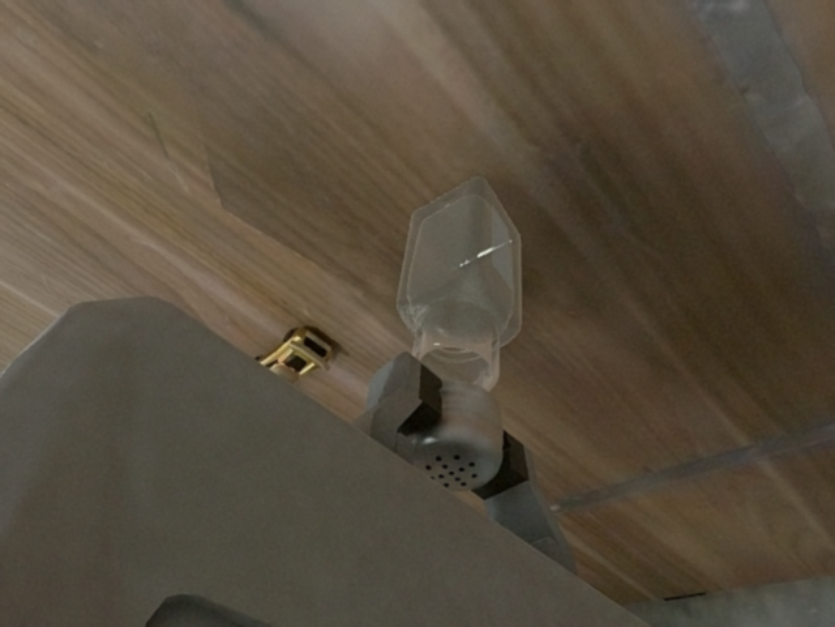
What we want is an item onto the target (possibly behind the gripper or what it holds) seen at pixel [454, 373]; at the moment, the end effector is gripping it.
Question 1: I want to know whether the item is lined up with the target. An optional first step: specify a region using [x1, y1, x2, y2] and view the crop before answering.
[330, 320, 540, 530]
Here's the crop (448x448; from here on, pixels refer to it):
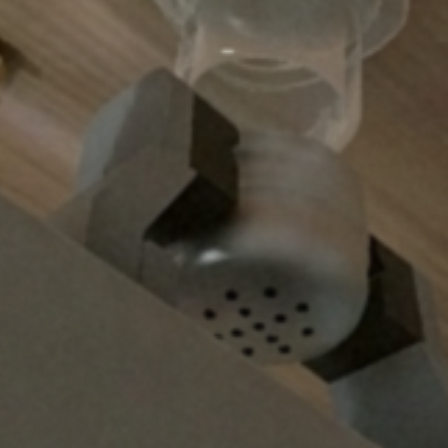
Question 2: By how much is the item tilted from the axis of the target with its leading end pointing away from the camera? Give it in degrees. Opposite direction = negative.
5.6
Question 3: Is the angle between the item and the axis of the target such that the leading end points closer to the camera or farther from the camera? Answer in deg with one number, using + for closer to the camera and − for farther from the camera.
-5.6
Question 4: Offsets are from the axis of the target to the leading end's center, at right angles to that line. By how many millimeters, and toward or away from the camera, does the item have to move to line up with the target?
11.0 mm toward the camera.
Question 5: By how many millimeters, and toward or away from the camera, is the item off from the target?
11.0 mm away from the camera.
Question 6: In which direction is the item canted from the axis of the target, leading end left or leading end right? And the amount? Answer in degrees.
2.9° left
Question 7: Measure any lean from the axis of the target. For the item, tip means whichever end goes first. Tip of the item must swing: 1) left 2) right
2
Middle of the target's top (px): (264, 113)
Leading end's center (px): (260, 203)
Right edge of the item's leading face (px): (364, 209)
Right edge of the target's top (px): (362, 122)
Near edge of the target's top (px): (269, 45)
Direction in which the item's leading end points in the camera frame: [0.07, -0.60, 0.80]
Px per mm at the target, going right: 6.4
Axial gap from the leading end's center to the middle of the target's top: 9.1 mm
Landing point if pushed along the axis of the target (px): (263, 157)
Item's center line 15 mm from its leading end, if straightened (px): (253, 287)
